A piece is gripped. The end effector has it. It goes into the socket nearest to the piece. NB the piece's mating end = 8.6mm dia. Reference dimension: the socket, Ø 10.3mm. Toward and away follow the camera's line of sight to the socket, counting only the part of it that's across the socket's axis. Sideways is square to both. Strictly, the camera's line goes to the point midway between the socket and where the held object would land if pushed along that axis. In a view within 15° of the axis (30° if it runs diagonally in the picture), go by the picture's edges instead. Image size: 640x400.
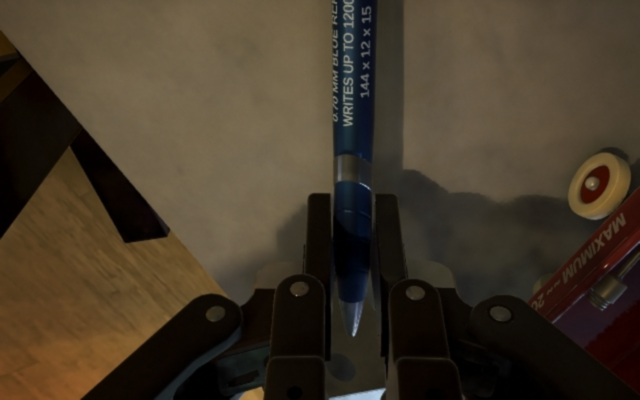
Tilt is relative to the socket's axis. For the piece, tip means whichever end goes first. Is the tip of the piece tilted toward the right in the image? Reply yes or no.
yes
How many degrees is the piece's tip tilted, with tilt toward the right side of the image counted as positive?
26°
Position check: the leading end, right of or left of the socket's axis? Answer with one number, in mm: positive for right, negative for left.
-3.4
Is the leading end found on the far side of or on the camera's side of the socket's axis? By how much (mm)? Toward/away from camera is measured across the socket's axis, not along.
6.1 mm to the far side
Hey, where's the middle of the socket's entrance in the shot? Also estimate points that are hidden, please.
(341, 367)
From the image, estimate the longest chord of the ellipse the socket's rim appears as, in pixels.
34
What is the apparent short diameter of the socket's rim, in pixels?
24
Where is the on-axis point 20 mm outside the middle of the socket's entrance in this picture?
(370, 327)
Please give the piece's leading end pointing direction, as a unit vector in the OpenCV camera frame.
[0.01, 0.89, 0.45]
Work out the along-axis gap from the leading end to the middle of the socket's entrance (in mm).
7.8
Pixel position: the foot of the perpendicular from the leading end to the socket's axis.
(352, 352)
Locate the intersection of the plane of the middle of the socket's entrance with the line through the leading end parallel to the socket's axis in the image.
(340, 349)
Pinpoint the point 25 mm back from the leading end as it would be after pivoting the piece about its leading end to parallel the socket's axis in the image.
(388, 281)
